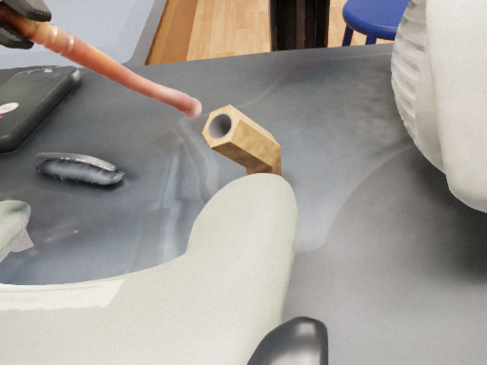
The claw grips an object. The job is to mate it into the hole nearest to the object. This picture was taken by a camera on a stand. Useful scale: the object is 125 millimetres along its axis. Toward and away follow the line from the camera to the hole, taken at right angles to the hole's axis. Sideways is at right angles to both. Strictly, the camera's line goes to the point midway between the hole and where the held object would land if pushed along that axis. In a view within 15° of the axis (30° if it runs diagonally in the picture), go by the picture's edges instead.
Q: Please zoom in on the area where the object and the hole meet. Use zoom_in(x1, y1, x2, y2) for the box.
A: zoom_in(100, 30, 240, 170)
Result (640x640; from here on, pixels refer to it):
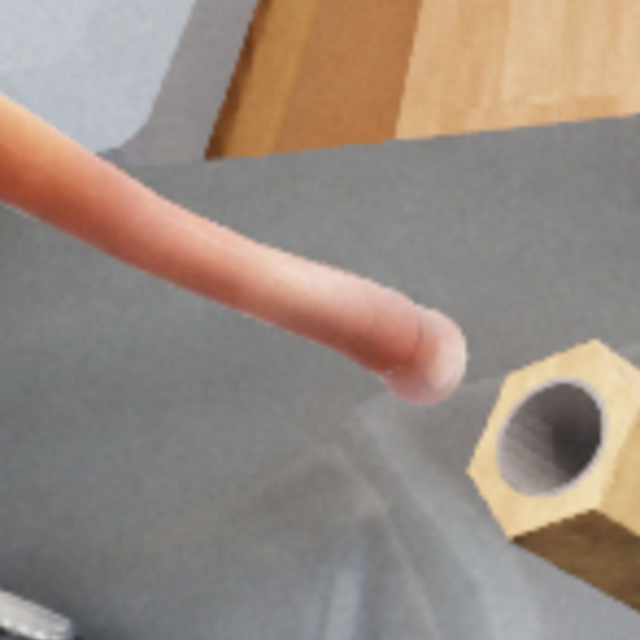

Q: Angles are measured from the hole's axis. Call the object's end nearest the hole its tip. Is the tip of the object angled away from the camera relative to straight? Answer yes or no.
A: yes

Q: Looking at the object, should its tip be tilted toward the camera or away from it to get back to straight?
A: toward

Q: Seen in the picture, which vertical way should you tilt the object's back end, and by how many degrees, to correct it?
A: Up, 4°

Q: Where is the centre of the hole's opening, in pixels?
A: [550, 438]

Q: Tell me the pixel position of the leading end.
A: [434, 364]

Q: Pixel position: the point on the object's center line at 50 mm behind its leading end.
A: [46, 169]

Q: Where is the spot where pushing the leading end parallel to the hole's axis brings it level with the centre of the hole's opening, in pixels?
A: [549, 437]
